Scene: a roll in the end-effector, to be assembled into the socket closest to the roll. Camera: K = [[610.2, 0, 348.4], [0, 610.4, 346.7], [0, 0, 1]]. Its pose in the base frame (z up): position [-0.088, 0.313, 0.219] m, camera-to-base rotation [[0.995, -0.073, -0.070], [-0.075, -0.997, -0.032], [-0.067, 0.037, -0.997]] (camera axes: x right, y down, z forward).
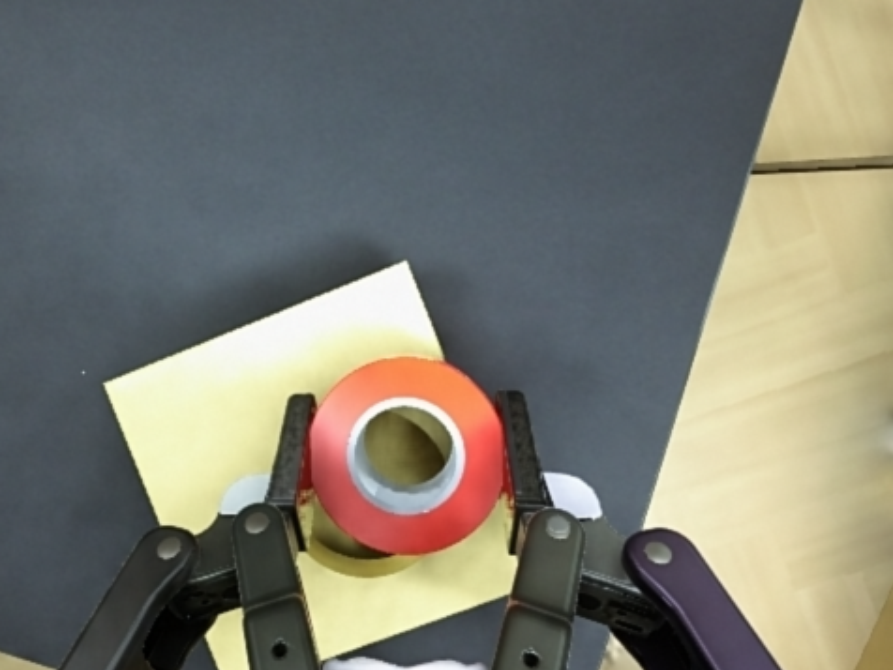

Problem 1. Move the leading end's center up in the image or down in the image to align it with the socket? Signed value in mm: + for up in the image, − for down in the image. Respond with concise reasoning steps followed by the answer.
Leading end at [408, 440], socket at [364, 492]
Gap along the axis ≈ 3.4 mm
Pushed straight in, it lands at [407, 438]
Its miss has a component of 55.1 px up in the image
Scale that way ≈ 3.26 px/mm
Offset = 55.1 / 3.26 = 16.9 mm
So: -16.9
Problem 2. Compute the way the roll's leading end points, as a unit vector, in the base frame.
[0.06, -0.03, -1.00]
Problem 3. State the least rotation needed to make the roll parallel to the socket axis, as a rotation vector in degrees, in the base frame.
[2, 4, 0]
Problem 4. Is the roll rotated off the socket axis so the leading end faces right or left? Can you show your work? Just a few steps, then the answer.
Leading end at [408, 440]
20 mm back along its center line: [405, 453]
If it were straight, that would be at [410, 455]
The difference has a component of 4.8 px left
At about 3.79 px/mm, that's 4.8 / 3.79 = 1.3 mm
Its tail end leans asin(1.3 / 20) = 4° that way, so its leading end points right
So: right
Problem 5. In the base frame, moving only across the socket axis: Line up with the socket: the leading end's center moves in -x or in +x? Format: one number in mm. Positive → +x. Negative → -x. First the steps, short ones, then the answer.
Move right ≈ -13.0 mm, along [1.00, -0.08, 0.00]
Move down in the image ≈ 16.9 mm, along [-0.08, -1.00, 0.00]
x: -13.0 × 1.0 + 16.9 × -0.08 = -14.4 mm
So: -14.4
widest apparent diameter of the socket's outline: 173 px
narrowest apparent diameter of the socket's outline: 169 px
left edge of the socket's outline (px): [279, 491]
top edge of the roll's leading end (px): [408, 354]
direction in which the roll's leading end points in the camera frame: [0.13, -0.01, 0.99]
